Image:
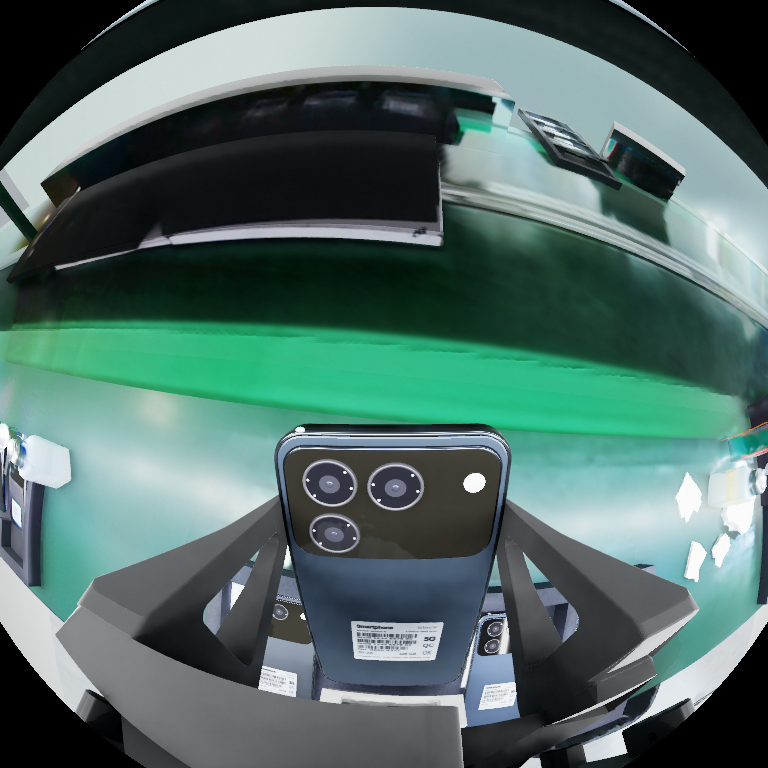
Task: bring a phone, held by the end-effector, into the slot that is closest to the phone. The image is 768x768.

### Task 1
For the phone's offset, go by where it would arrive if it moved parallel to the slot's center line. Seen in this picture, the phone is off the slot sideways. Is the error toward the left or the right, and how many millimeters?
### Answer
Toward the left, 4.9 mm

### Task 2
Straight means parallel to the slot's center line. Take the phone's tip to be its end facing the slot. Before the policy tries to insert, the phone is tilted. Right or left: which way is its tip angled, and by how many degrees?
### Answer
Right, 7 degrees

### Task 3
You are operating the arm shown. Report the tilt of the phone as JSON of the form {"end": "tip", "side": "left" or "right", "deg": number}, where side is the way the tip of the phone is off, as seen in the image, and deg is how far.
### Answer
{"end": "tip", "side": "right", "deg": 7}

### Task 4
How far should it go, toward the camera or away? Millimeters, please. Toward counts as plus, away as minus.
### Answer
-16.4 mm
